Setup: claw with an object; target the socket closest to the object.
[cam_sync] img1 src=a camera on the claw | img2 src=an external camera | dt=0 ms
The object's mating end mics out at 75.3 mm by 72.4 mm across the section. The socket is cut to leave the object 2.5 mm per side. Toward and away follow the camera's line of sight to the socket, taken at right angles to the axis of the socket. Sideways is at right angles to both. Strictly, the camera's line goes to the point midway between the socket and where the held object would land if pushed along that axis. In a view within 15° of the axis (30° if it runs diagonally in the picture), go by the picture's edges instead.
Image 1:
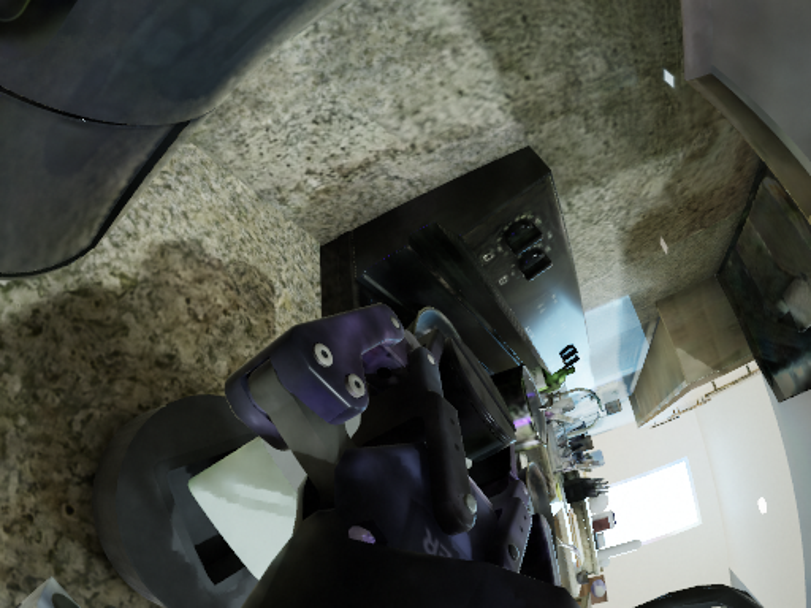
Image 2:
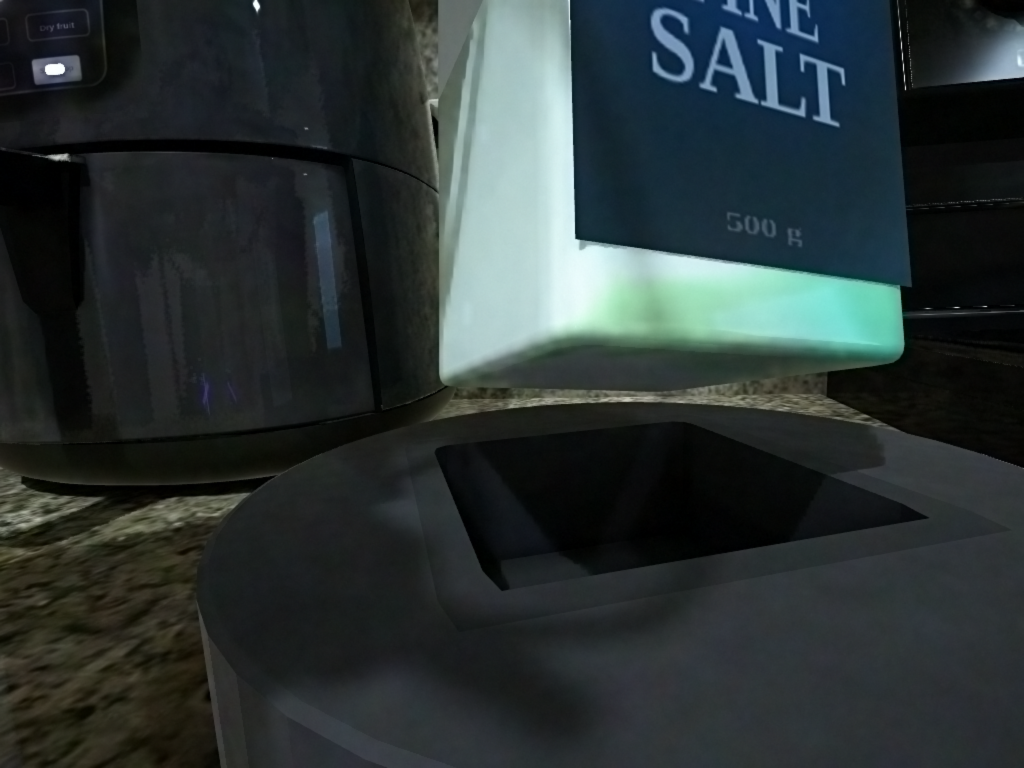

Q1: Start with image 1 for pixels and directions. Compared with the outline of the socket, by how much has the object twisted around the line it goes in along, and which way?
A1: Anticlockwise, 8°.
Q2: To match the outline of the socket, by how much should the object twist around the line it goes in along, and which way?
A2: Clockwise, 8°.
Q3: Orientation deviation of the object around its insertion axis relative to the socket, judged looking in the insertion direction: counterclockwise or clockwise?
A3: counterclockwise
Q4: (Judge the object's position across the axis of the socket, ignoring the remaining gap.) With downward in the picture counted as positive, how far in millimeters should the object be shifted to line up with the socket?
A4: +2.4 mm
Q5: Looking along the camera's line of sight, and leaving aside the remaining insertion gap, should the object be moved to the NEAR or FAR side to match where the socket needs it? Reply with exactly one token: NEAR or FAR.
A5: NEAR
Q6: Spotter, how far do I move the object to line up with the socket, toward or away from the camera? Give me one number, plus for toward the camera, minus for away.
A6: +2.8 mm
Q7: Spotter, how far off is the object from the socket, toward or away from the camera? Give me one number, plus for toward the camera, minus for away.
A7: -2.8 mm
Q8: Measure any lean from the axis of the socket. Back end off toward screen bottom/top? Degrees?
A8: Toward screen top, 15°
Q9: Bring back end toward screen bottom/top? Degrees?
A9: Toward screen bottom, 15°
